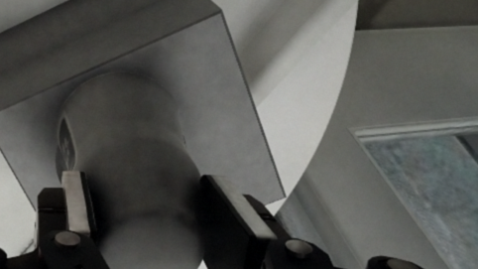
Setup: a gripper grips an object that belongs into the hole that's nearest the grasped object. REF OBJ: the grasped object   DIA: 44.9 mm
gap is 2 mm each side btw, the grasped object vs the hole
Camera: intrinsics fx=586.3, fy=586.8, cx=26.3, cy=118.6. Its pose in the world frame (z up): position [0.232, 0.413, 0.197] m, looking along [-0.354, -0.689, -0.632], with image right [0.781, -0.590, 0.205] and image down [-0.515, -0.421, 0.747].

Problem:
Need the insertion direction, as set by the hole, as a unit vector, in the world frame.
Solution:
[-0.10, -0.43, -0.90]
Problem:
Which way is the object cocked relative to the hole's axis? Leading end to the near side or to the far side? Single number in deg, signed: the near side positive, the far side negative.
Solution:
1
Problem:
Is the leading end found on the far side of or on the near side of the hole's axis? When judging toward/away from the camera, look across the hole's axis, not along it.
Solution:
near side
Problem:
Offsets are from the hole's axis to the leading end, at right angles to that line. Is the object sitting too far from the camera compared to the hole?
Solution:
No
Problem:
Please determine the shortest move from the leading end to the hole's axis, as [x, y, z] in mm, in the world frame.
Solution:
[-6.7, -10.3, 5.7]
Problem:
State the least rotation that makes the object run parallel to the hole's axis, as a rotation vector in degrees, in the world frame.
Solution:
[0, 2, -1]
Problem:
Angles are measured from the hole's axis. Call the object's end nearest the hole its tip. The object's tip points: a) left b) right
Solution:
b
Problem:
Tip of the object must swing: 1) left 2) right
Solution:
1
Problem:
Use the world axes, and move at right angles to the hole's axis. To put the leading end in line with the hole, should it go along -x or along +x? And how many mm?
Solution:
-x, 6.7 mm
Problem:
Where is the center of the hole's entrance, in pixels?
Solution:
(120, 159)
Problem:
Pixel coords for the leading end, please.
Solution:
(118, 128)
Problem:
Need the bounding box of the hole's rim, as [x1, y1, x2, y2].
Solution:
[55, 100, 186, 213]
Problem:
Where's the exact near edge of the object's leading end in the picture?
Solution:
(101, 74)
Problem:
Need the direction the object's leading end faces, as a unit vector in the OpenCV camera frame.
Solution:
[0.02, -0.45, 0.89]
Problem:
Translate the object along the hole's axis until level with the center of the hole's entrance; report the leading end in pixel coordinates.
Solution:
(117, 127)
